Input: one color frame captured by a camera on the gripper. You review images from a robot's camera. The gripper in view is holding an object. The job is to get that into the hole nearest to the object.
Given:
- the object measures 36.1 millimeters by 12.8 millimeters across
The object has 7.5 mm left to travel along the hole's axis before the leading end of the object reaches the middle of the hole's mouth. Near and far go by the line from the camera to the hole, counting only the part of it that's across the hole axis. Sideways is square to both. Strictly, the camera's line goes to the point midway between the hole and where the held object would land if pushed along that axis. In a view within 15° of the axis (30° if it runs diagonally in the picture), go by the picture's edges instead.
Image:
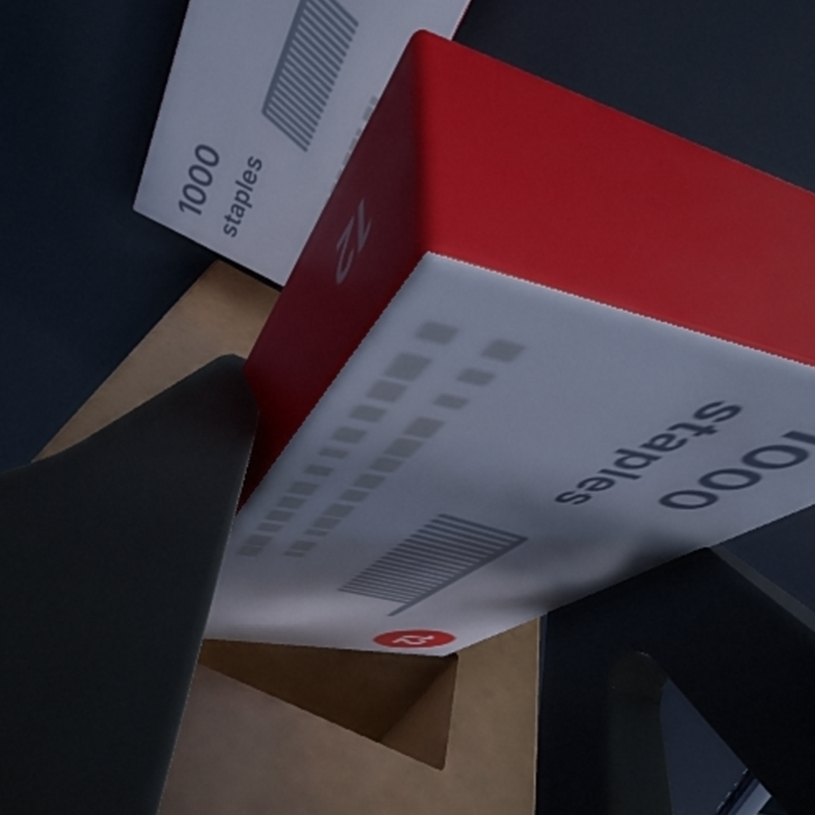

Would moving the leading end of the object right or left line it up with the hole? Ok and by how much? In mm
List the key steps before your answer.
Leading end at [309, 593], hole at [308, 642]
Gap along the axis ≈ 7.5 mm
Pushed straight in, it lands at [286, 628]
Its miss has a component of 25.7 px left
Scale that way ≈ 7.92 px/mm
Offset = 25.7 / 7.92 = 3.2 mm
Answer: right, 3.2 mm
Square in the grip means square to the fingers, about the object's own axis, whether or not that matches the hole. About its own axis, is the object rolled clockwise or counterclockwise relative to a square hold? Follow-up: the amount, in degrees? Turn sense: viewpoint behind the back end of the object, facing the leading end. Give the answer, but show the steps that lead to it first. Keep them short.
Across its leading end, its midline runs from [307, 647] to [310, 543]
Square in the fingers, that would run from [296, 644] to [321, 545]
So it's rolled about 13° counterclockwise
Answer: counterclockwise, 13°
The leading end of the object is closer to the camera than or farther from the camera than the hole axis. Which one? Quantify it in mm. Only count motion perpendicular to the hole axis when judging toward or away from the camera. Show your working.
Leading end at [309, 593], hole at [308, 642]
Gap along the axis ≈ 7.5 mm
Pushed straight in, it lands at [286, 628]
Its miss has a component of 0.0 px farther from the camera
Scale that way ≈ 6.25 px/mm
Offset = 0.0 / 6.25 = 0.0 mm
Answer: 0.0 mm
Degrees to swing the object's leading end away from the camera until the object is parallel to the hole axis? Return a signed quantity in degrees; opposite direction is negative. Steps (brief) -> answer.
If it were straight, the object would be seen about 43° from end-on
It's seen about 24° from end-on
Its back end leans 43 - 24 = 19° closer to the camera, so its leading end points farther from the camera
Answer: -19
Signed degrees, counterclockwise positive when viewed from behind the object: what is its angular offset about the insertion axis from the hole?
+22
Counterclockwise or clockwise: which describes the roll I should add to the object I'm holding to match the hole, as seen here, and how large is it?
Clockwise, 22°.
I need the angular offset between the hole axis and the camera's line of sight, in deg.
40°
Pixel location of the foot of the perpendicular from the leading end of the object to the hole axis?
[331, 608]
